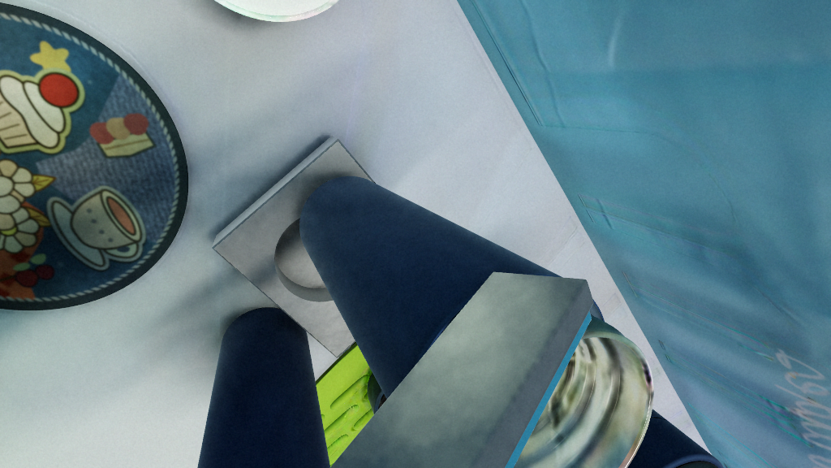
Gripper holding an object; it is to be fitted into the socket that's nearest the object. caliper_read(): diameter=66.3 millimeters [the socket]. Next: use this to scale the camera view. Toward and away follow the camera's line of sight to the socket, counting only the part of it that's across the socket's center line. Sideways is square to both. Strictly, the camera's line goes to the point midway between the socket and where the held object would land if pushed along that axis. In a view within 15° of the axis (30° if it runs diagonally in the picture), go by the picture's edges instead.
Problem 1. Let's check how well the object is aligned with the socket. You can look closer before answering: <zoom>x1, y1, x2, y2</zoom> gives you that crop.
<zoom>190, 20, 520, 350</zoom>
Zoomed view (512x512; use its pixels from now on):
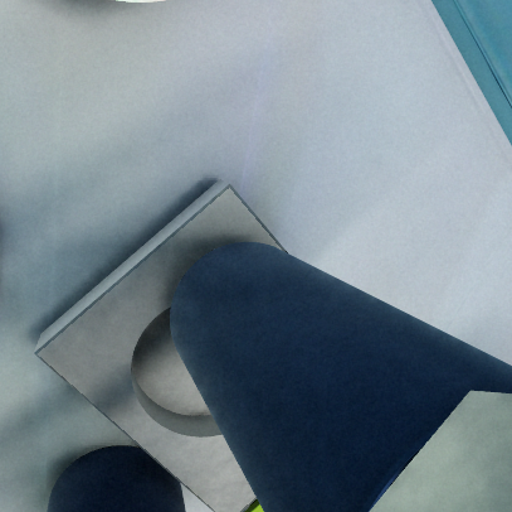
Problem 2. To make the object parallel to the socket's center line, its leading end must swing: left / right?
Right
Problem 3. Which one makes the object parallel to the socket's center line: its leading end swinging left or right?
Right
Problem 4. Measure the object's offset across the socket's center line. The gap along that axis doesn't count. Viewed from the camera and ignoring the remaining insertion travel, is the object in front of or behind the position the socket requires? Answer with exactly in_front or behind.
in_front
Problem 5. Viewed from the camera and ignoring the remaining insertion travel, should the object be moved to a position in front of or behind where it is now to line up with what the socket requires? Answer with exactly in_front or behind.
behind
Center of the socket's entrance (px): [208, 368]
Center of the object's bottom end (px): [245, 315]
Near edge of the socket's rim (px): [173, 305]
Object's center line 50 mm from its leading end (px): [279, 347]
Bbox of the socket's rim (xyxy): [131, 297, 279, 437]
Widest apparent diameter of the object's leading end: 148 px
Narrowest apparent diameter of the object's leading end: 140 px
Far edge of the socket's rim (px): [239, 427]
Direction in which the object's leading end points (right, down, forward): [-0.38, -0.25, 0.89]
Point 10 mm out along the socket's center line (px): [210, 376]
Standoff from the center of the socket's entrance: 17 mm
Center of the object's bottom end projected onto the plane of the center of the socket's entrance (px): [239, 306]
